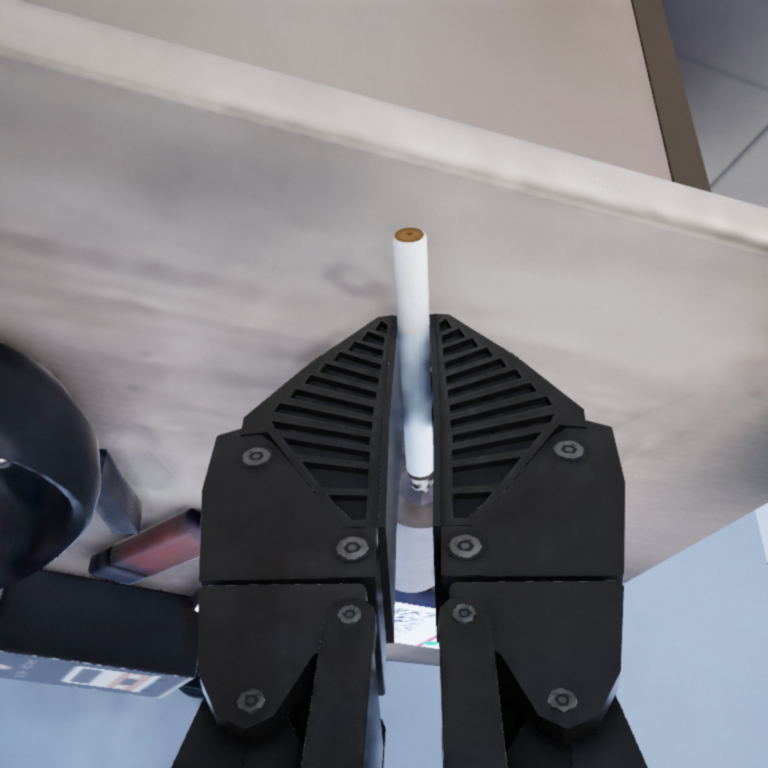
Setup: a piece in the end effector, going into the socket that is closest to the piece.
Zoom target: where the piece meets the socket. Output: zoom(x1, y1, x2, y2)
zoom(320, 370, 490, 540)
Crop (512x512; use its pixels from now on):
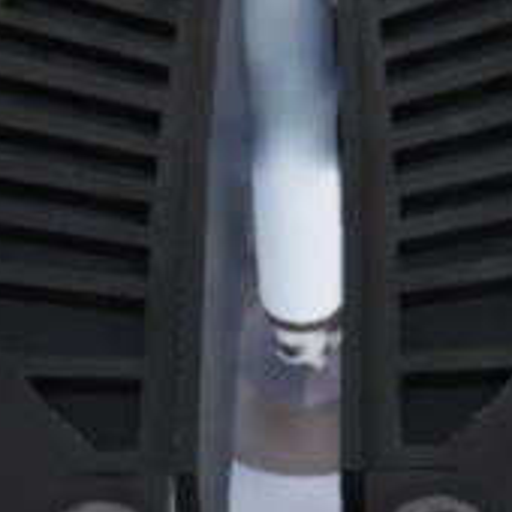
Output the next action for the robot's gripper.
Tilt the piece's tail end 7° right and 17° closer to the camera, pivoting on its leading end. Shift the piece 2.0 mm farther from the camera. Then guide it straight in.
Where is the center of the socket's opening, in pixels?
(298, 345)
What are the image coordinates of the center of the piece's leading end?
(305, 355)
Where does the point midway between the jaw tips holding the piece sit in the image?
(288, 9)
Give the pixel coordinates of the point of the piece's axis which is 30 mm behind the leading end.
(291, 74)
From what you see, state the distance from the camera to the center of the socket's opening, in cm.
20.4 cm
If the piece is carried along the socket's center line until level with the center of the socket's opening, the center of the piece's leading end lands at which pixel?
(303, 368)
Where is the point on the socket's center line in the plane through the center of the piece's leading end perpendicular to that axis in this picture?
(300, 332)
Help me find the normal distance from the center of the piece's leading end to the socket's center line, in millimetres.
2.1 mm
